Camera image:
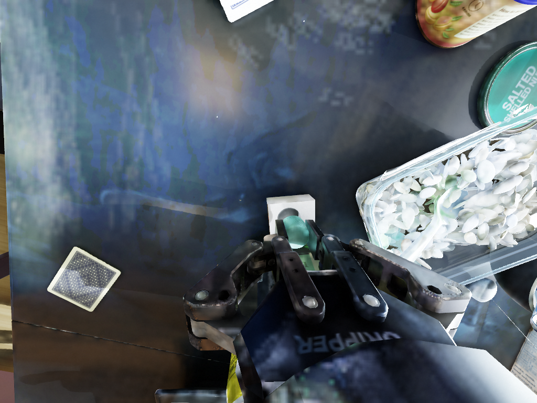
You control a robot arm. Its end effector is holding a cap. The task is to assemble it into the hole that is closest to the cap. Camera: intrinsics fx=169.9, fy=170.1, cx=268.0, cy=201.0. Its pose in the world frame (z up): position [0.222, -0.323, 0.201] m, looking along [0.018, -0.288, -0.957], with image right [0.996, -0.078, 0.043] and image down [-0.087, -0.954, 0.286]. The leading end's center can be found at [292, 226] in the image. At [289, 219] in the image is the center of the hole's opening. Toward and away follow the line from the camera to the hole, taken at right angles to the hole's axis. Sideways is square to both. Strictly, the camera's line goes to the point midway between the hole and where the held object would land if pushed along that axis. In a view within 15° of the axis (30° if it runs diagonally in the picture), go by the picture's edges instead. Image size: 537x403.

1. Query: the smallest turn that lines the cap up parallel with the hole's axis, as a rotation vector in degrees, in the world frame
[-5, 1, 0]

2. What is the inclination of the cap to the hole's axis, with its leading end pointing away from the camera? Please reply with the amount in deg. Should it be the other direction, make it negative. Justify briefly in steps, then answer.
Leading end at [292, 226]
20 mm back along its center line: [296, 237]
If it were straight, that would be at [296, 235]
The difference has a component of 1.6 px farther from the camera
At about 0.97 px/mm, that's 1.6 / 0.97 = 1.6 mm
Its tail end leans asin(1.6 / 20) = 5° that way, so its leading end points closer to the camera
Answer: -5

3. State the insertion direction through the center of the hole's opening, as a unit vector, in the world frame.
[0.00, 0.00, -1.00]
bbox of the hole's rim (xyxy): [277, 207, 300, 230]
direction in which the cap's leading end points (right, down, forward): [-0.04, -0.37, 0.93]
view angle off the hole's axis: 24°
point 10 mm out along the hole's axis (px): [290, 222]
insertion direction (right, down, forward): [-0.04, -0.29, 0.96]

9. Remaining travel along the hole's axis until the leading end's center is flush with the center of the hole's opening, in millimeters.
Can't tell exactly at this size: roughly 0 to 20 mm. A closer look would settle it.
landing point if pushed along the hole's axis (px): [289, 220]
